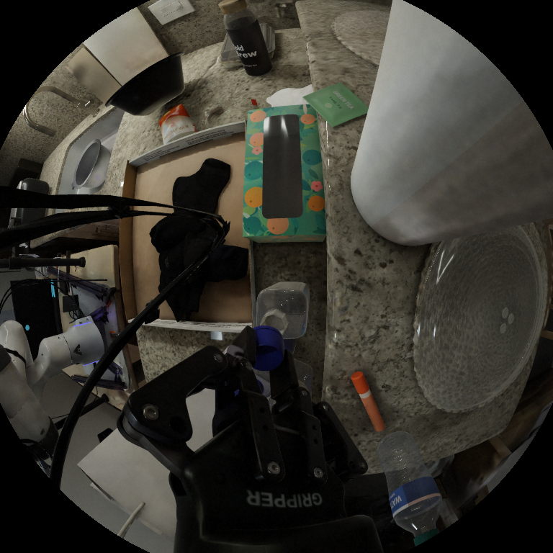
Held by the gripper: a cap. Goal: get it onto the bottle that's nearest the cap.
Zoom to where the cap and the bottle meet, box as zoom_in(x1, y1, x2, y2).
zoom_in(210, 290, 310, 390)
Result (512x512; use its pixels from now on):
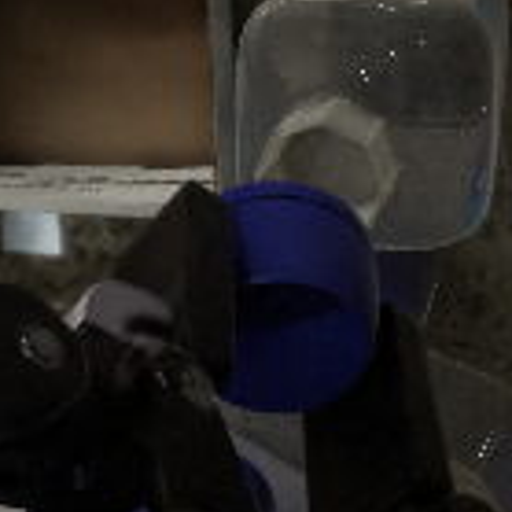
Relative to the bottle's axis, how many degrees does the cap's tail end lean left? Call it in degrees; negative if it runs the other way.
-15.1
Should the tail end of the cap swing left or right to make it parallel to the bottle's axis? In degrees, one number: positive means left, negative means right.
15.1
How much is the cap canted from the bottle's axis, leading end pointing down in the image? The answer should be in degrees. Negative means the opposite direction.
-15.7
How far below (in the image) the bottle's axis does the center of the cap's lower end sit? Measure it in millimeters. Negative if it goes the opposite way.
2
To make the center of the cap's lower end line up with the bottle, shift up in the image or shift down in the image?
up
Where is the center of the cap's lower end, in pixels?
[273, 262]
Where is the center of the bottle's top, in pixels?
[320, 184]
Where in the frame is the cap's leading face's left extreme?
[172, 269]
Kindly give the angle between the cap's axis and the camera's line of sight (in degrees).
36.5 deg
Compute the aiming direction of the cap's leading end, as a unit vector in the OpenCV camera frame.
[-0.09, -0.32, 0.94]
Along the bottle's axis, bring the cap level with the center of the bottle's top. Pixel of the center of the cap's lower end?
[319, 194]
